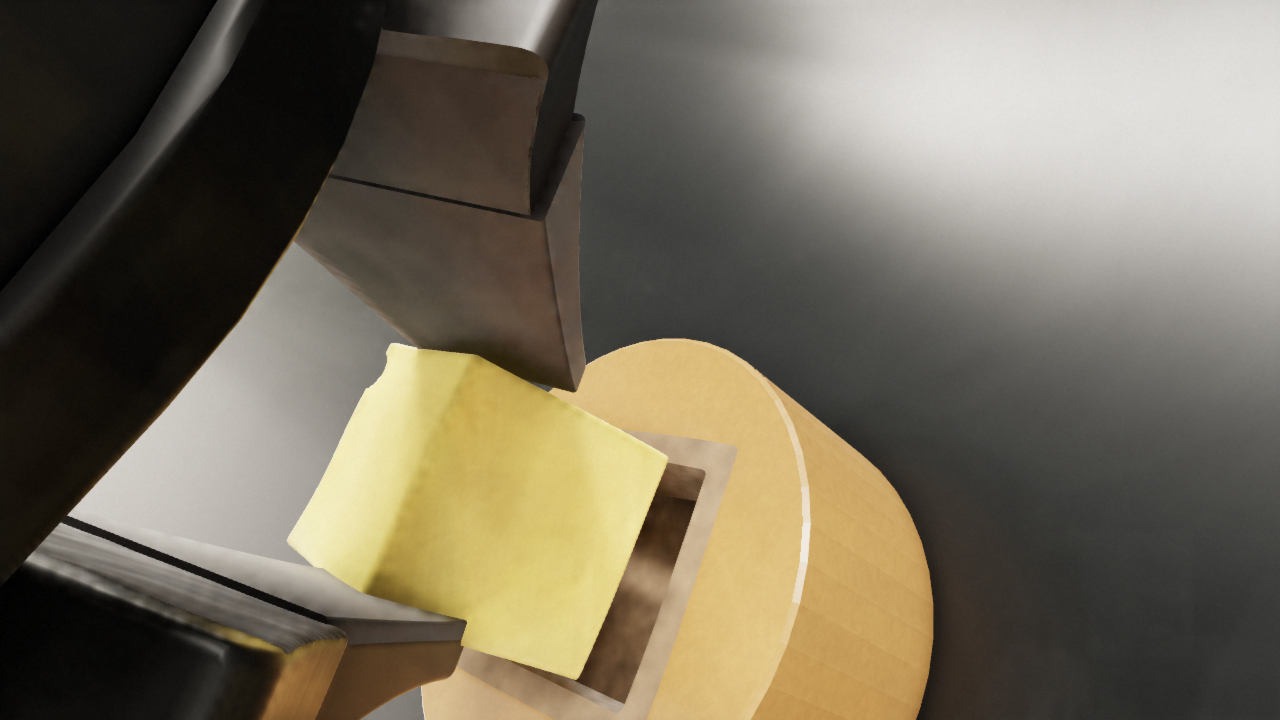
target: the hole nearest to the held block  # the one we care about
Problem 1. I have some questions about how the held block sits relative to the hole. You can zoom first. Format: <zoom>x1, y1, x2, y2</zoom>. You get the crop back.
<zoom>330, 120, 930, 720</zoom>
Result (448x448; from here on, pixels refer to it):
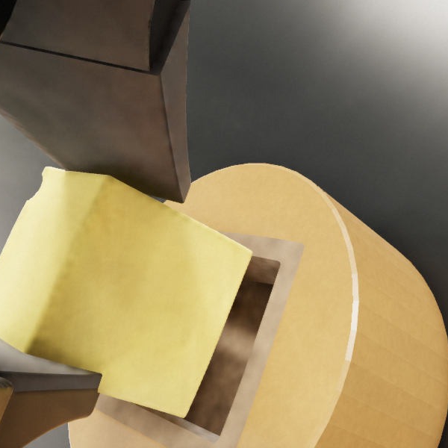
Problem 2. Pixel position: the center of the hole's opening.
(190,329)
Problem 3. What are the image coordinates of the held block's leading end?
(177,313)
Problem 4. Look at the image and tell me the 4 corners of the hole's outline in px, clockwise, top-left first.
(169,243), (283,260), (218,444), (107,392)
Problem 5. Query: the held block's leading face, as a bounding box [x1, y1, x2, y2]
[108, 230, 257, 421]
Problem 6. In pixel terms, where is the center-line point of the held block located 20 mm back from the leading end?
(97,279)
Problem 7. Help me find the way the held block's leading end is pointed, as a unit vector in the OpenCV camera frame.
[0.72, 0.44, 0.53]
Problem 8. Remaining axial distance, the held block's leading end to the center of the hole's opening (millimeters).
4 mm
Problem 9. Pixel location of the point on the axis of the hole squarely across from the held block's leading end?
(176,323)
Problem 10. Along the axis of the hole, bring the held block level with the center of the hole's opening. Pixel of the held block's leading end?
(190,320)
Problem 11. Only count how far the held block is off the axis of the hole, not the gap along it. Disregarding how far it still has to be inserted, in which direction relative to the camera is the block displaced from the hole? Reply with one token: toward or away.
away
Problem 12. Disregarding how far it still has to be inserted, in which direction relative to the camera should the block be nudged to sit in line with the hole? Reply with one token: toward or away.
toward
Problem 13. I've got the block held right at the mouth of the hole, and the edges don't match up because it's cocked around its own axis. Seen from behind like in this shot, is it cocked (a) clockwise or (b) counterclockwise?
a
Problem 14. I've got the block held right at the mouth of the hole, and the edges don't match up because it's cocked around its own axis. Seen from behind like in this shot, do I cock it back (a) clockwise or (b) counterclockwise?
b
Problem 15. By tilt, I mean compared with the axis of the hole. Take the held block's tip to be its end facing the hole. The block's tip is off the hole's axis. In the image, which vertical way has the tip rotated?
Up
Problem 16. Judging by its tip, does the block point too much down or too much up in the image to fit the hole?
up
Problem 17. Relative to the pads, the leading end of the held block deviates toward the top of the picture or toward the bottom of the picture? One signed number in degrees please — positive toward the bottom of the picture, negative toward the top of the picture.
0
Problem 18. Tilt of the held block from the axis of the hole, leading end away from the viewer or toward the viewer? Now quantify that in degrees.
toward, 6°
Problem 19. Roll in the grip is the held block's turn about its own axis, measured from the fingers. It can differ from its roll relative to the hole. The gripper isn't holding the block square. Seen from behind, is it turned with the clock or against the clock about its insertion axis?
It's turned with the clock.
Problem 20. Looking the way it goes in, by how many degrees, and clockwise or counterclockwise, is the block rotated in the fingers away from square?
It's rotated 6° clockwise away from square.
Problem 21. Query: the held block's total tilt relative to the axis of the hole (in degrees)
6°
